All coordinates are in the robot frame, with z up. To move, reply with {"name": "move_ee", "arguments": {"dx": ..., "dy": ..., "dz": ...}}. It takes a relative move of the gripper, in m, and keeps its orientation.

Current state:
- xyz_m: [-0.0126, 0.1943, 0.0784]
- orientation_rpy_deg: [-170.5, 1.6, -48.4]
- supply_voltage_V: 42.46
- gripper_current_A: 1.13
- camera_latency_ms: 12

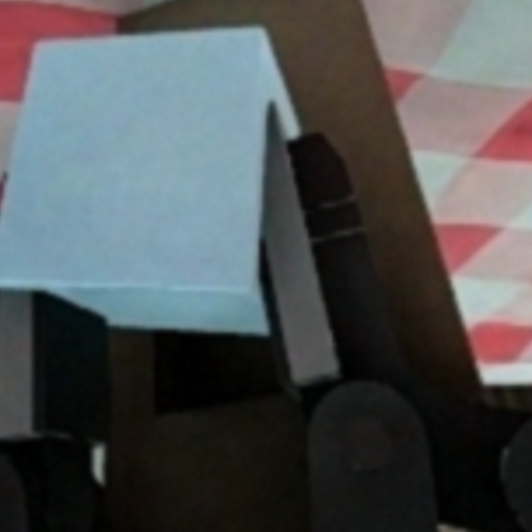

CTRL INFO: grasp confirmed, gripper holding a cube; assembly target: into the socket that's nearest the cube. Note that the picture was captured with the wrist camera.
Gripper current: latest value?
1.13 A
